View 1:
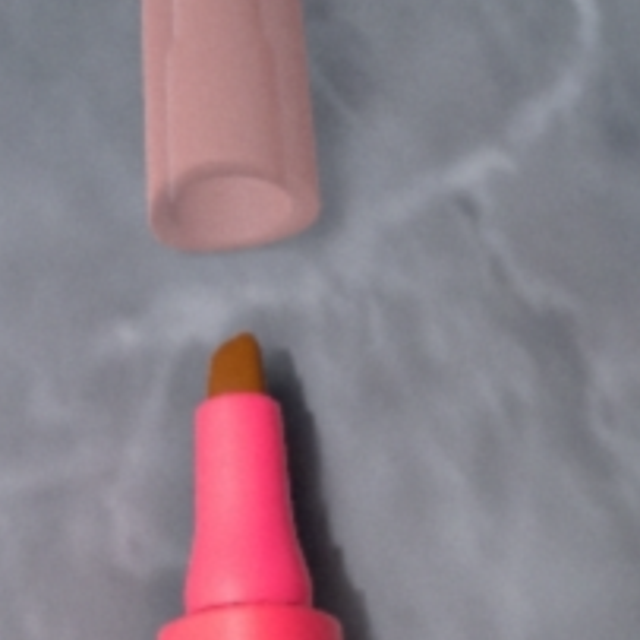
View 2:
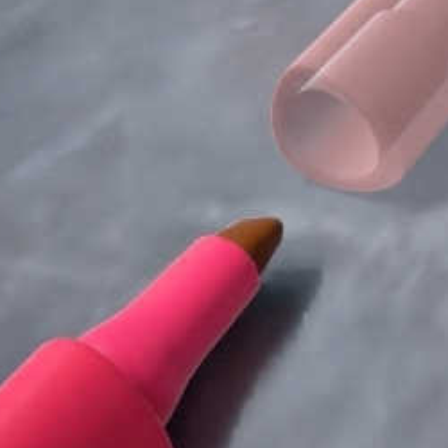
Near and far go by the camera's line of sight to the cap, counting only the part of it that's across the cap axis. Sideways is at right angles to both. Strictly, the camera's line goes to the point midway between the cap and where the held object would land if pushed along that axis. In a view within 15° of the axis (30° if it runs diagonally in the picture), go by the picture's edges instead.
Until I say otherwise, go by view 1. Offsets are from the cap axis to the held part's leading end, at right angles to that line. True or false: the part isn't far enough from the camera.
False
